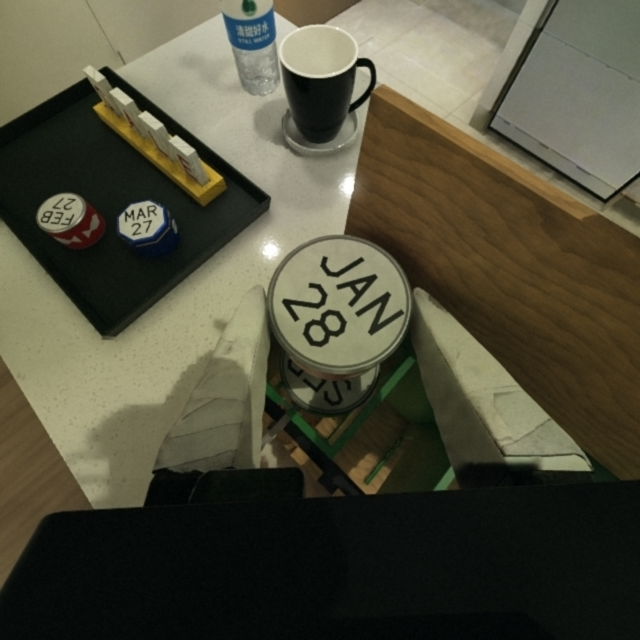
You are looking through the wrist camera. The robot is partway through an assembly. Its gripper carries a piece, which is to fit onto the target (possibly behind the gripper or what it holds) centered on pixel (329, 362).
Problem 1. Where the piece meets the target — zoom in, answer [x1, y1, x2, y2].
[190, 210, 460, 480]
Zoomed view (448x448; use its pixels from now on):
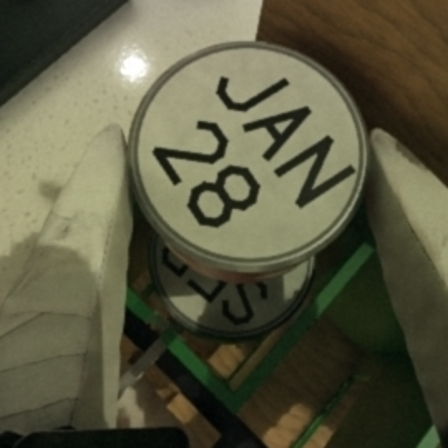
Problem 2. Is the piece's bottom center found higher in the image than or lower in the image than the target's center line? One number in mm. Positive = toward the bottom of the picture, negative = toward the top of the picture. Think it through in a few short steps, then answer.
Bottom at [242, 188], target at [230, 252]
Gap along the axis ≈ 21.5 mm
Pushed straight on, it lands at [239, 209]
Its miss has a component of 42.9 px toward the top of the picture
Scale that way ≈ 3.02 px/mm
Offset = 42.9 / 3.02 = 14.2 mm
Answer: -14.2
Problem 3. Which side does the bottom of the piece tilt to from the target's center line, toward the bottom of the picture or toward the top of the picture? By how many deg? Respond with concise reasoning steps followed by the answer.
Bottom at [242, 188]
30 mm back along its center line: [247, 155]
If it were straight, that would be at [247, 147]
The difference has a component of 8.7 px toward the bottom of the picture
At about 3.98 px/mm, that's 8.7 / 3.98 = 2.2 mm
Its top leans asin(2.2 / 30) = 4° that way, so its bottom points toward the top of the picture
Answer: 4 deg up
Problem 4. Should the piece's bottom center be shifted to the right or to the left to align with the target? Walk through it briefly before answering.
Bottom at [242, 188], target at [230, 252]
Gap along the axis ≈ 21.5 mm
Pushed straight on, it lands at [239, 209]
Its miss has a component of 9.2 px to the right
Scale that way ≈ 3.1 px/mm
Offset = 9.2 / 3.1 = 3.0 mm
Answer: Left
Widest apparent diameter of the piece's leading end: 188 px
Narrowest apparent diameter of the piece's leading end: 180 px
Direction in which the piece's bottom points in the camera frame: [0.01, 0.26, 0.97]
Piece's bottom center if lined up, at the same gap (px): [232, 236]
